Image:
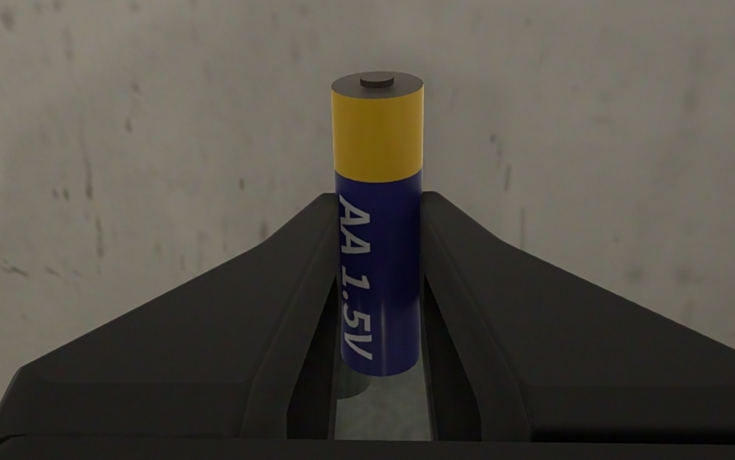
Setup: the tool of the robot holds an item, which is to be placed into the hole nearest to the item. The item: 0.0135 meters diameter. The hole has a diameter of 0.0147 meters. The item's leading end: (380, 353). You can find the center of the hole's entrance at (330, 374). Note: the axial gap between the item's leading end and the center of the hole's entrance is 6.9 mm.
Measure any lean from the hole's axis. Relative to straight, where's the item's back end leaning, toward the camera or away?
It's leaning toward the camera.
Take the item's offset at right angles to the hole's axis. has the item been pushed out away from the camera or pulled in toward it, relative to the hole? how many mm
pulled in toward the camera, 2.3 mm
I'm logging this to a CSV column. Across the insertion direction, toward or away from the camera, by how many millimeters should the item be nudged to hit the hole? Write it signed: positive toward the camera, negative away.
-2.3
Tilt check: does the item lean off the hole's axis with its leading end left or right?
right
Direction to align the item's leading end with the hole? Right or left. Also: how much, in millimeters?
8.5 mm left
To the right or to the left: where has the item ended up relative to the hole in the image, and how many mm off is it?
To the right, 8.5 mm
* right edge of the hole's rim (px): (371, 378)
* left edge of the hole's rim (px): (290, 371)
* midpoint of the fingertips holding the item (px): (379, 225)
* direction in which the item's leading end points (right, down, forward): [0.06, 0.89, 0.45]
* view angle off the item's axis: 54°
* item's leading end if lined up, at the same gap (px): (332, 342)
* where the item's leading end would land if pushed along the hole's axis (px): (377, 386)
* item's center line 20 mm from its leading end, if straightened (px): (389, 250)
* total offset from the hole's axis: 8.8 mm
